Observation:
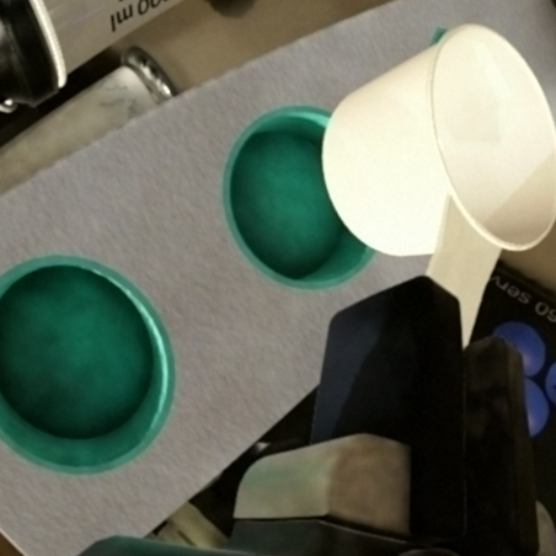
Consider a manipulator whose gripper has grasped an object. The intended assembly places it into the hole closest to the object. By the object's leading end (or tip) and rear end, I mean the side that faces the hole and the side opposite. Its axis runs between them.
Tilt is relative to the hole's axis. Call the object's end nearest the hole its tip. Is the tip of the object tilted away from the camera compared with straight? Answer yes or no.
no
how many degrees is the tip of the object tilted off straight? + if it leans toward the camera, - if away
+8.8°
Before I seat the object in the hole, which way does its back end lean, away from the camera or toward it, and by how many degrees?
Away from the camera, by 8.8 degrees.
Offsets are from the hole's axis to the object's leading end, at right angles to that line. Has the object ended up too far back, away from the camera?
Yes
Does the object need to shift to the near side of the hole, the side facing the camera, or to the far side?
near
